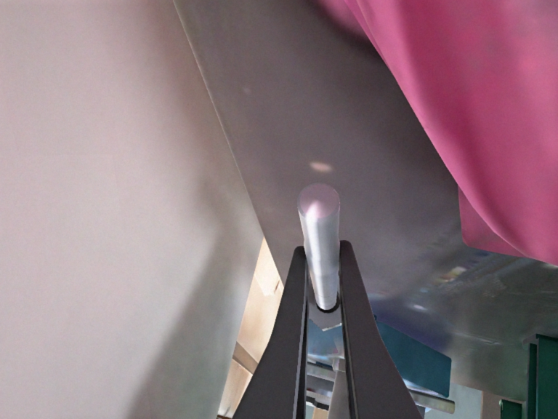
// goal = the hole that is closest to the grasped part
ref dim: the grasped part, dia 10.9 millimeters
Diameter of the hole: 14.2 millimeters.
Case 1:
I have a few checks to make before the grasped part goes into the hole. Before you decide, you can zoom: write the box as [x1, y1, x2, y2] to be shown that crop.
[280, 250, 380, 350]
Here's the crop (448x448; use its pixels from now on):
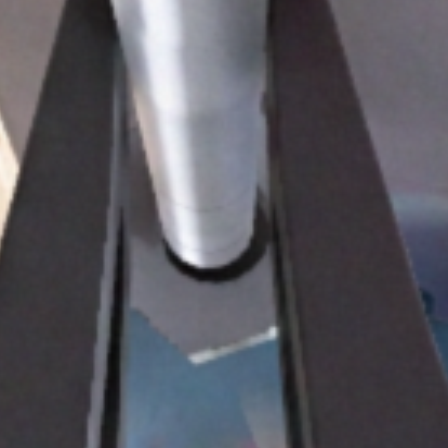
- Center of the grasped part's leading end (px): (207, 221)
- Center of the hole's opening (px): (212, 222)
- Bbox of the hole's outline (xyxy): [154, 163, 271, 282]
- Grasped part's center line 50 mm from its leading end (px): (200, 136)
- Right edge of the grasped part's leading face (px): (253, 221)
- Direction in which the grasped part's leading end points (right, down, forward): [0.12, 0.36, 0.92]
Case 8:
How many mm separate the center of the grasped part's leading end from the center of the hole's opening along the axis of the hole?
Hard to tell when looking along the axis: about 0 to 8 mm. A look from the side would settle it.
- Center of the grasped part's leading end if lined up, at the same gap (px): (212, 220)
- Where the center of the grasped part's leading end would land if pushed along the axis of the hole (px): (208, 223)
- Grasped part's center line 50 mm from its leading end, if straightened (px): (192, 171)
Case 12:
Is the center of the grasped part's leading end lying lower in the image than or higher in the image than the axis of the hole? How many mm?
Lower, 0.1 mm
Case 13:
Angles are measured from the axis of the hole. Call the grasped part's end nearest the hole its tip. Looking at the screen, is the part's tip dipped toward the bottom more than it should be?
Yes
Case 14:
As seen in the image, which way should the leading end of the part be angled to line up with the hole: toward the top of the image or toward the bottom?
top
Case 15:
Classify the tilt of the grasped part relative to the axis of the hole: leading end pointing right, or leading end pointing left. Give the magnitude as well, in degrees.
Left, 1.0°
